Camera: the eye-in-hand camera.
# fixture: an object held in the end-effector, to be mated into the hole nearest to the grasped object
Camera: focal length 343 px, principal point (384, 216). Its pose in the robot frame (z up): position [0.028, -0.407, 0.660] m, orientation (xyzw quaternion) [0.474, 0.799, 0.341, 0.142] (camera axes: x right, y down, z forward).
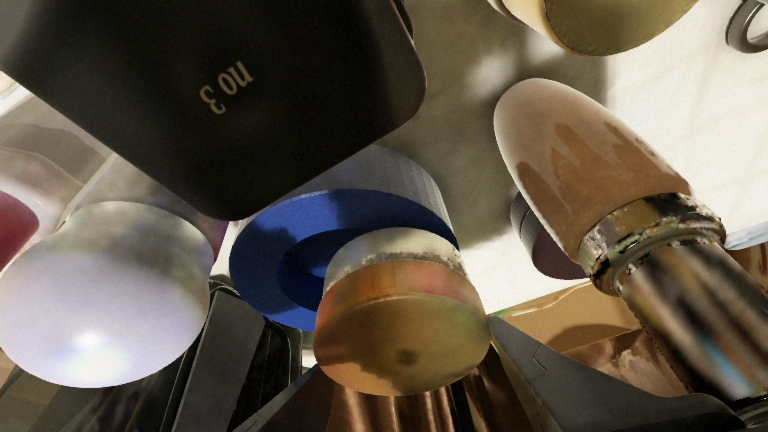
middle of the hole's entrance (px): (348, 277)
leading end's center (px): (395, 280)
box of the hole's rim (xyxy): [276, 228, 418, 315]
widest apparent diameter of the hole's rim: 142 px
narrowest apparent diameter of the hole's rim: 87 px
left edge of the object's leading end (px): (325, 285)
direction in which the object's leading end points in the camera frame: [-0.05, -0.59, 0.81]
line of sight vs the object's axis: 47 deg
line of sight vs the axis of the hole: 53 deg
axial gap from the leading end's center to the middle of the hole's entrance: 9.0 mm
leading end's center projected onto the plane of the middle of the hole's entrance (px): (393, 266)

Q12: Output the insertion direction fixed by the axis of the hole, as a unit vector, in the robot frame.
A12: [0.00, 0.00, -1.00]

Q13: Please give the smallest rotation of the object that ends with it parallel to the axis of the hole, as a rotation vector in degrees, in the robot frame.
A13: [-6, 5, 0]

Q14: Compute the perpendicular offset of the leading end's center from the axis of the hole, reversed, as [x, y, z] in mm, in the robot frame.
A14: [17.3, -16.4, 0.0]

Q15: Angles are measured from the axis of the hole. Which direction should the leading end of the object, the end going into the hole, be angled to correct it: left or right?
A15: left

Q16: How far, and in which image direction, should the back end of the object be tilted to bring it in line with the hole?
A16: 2° to the right

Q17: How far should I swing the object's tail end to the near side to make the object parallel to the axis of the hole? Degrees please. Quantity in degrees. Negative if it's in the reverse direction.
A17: -7

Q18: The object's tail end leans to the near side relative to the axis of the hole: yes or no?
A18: yes

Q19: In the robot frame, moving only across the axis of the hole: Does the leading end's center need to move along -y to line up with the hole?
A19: yes

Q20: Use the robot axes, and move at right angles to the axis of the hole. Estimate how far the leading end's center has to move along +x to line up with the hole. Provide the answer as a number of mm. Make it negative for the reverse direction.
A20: 17.3

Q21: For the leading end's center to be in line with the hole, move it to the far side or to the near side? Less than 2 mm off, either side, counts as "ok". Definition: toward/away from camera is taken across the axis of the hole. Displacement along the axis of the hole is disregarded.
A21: far side

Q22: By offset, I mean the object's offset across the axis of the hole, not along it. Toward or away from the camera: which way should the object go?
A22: Away from the camera
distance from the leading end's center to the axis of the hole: 23.9 mm
